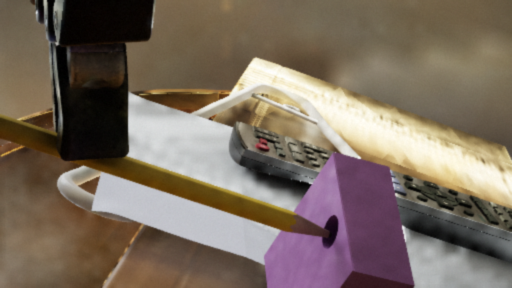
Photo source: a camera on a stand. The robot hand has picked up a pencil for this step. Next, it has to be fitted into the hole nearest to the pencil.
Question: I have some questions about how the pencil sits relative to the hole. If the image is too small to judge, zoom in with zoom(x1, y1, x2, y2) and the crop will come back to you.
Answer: zoom(260, 158, 390, 288)
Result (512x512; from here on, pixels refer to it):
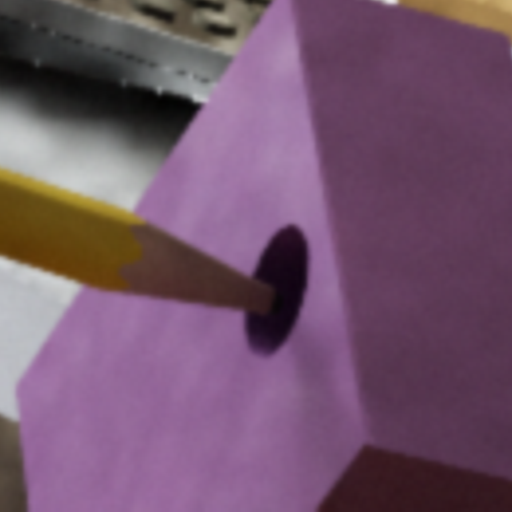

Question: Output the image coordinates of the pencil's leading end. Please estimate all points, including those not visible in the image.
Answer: (283, 306)

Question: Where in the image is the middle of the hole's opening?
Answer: (276, 291)

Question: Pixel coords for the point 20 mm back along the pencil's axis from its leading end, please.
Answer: (83, 241)

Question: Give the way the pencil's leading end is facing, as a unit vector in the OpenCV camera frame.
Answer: [0.89, 0.31, 0.35]

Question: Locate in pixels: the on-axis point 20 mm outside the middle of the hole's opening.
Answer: (74, 241)

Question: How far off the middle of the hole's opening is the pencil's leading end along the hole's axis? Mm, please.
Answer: 1.4 mm

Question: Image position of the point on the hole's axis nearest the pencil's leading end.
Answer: (262, 288)

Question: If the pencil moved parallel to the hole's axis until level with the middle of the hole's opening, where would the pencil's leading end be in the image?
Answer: (297, 309)

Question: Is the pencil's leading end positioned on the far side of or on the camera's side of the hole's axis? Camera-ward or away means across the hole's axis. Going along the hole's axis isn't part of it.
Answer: Camera's side

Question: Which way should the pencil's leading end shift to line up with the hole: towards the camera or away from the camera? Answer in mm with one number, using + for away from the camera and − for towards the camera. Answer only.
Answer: +5.2

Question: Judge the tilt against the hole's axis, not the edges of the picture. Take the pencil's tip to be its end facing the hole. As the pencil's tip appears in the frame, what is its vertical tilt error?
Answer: Tip tilted down
